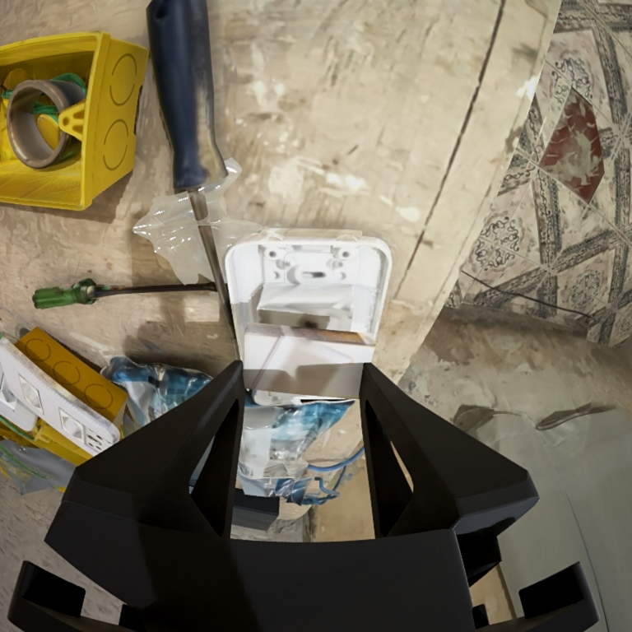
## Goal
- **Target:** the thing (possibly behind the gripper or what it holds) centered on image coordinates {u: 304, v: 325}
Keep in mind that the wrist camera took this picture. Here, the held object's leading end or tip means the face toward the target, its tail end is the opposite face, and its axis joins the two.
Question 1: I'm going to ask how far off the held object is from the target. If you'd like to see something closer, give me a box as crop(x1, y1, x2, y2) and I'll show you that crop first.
crop(180, 210, 390, 420)
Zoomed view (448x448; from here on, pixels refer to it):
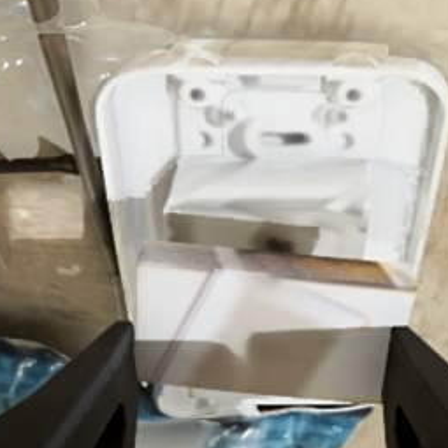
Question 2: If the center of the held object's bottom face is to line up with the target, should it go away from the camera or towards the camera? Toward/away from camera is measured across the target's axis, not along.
Away
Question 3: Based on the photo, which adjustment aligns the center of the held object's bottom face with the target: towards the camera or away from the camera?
Away
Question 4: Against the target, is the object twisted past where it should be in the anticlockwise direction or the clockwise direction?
clockwise
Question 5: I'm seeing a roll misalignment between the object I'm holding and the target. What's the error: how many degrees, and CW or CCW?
5.6° CW
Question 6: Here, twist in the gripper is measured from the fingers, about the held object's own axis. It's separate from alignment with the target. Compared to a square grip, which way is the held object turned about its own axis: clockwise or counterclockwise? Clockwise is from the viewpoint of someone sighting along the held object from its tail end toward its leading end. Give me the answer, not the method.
Clockwise
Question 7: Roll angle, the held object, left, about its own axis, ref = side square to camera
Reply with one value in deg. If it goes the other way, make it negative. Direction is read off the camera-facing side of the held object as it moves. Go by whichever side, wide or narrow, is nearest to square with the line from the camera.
-7.3
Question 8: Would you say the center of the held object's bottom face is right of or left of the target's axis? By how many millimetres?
0.6 mm right
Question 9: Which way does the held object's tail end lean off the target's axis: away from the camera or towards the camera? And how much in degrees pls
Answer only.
13.0° towards
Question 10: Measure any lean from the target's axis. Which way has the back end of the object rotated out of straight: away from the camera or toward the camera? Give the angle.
Toward the camera, 13.0°
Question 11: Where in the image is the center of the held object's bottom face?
(267, 318)
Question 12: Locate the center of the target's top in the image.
(265, 246)
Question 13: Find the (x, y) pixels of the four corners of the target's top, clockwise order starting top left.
(161, 204), (372, 209), (361, 285), (168, 281)
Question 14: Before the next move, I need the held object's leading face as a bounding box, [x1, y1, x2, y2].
[138, 236, 409, 387]
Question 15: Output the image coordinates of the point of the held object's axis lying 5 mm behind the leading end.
(268, 334)
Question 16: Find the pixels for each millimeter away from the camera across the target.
3.3
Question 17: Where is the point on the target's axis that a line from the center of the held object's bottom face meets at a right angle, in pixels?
(264, 361)
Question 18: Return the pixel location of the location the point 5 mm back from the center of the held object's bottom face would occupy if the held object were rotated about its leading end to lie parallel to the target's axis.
(267, 339)
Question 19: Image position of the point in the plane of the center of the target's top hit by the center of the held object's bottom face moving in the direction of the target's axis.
(268, 204)
